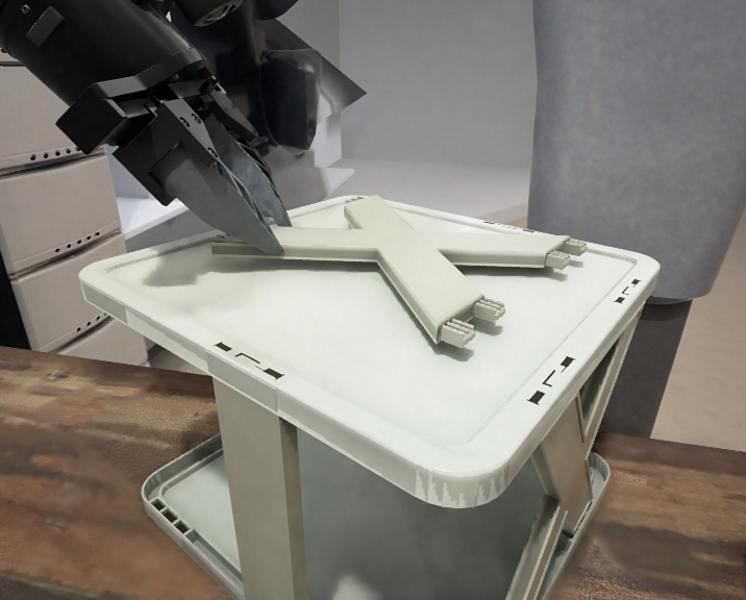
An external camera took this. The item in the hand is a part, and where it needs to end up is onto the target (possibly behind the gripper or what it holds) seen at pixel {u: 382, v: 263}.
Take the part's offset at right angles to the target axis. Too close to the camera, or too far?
Too far.
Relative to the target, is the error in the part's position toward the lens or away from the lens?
Away from the lens
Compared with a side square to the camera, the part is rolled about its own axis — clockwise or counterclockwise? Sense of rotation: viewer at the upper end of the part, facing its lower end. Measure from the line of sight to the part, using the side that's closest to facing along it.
clockwise
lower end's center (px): (397, 252)
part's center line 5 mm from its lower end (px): (397, 244)
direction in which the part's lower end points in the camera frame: [-0.02, 0.90, 0.43]
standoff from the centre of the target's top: 4.8 mm
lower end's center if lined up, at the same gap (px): (382, 255)
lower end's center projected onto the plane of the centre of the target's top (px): (397, 260)
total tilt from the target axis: 1°
